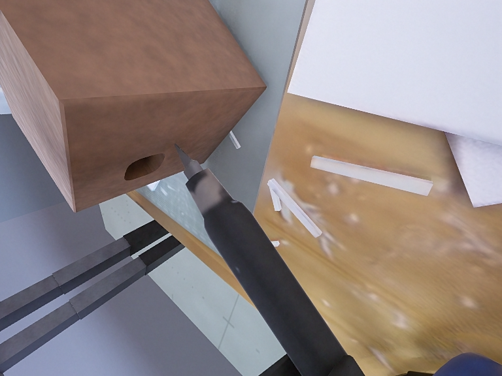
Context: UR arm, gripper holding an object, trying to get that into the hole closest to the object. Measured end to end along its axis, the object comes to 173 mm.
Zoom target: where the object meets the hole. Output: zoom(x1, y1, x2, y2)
zoom(80, 30, 290, 240)
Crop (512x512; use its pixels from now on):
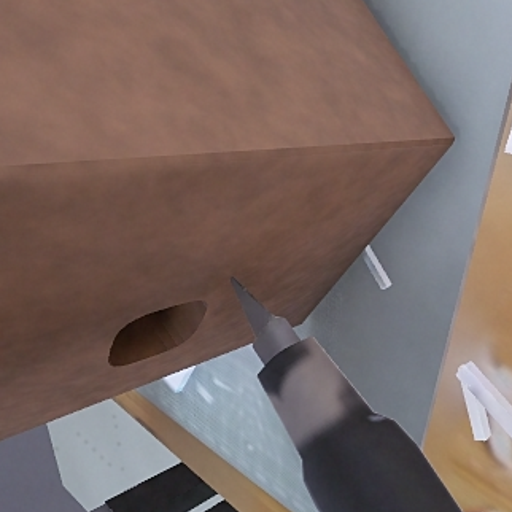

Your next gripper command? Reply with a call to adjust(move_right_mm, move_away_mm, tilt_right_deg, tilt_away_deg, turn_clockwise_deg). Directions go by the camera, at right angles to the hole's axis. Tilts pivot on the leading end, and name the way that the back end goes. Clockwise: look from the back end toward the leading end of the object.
adjust(-15.2, 10.2, -1, -2, 0)
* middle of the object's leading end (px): [231, 278]
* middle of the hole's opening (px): [159, 334]
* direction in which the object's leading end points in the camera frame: [-0.56, -0.83, -0.01]
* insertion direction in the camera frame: [-0.55, -0.83, 0.02]
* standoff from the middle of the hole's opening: 1.1 mm
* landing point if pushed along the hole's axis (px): [228, 272]
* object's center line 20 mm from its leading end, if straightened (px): [296, 377]
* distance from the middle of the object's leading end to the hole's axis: 18.3 mm
